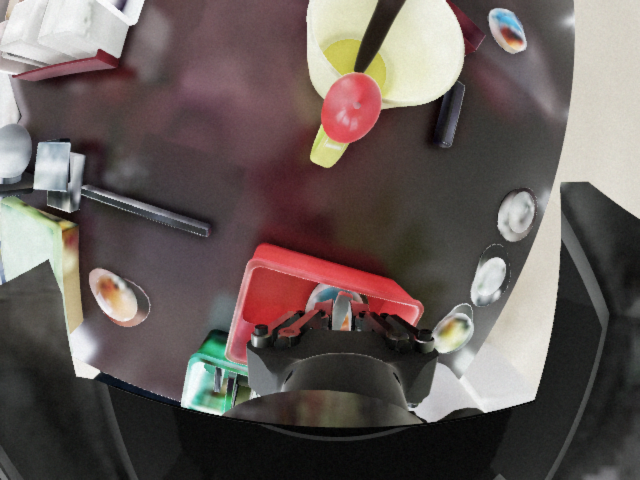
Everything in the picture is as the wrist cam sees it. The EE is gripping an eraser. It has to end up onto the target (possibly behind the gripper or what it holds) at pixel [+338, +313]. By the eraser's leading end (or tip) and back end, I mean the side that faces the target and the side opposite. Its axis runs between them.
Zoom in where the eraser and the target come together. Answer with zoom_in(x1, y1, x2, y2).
zoom_in(290, 250, 410, 370)
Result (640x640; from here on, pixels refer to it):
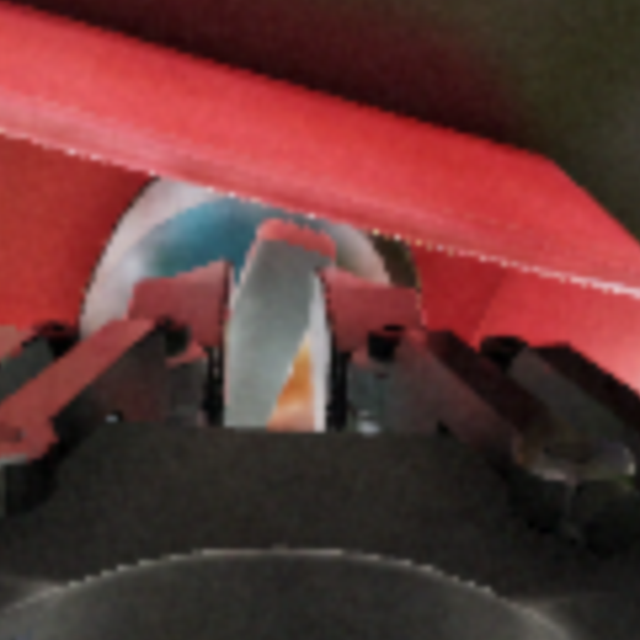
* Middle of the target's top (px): (256,340)
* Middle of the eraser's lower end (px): (264,317)
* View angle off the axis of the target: 34 degrees
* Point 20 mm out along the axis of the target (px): (278,403)
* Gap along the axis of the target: 1.49 cm
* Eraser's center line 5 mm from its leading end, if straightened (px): (270,333)
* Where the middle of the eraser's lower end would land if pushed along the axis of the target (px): (247,273)

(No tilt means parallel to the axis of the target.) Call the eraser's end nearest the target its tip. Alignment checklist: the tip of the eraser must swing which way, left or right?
left

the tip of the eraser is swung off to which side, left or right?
right

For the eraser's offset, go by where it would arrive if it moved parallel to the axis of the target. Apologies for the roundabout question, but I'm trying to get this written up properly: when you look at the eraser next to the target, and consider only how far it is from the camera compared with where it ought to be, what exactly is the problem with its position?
It's too close to the camera

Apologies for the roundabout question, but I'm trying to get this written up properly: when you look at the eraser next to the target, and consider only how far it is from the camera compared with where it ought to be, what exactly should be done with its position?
Move it farther from the camera

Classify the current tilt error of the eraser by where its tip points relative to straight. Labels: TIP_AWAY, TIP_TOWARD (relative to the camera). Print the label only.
TIP_AWAY

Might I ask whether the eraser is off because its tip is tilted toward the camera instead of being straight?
No

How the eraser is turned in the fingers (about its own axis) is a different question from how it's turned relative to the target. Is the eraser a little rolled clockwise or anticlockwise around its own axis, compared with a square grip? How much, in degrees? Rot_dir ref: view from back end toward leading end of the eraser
Clockwise, 18 degrees
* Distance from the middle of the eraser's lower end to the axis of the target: 1.42 cm
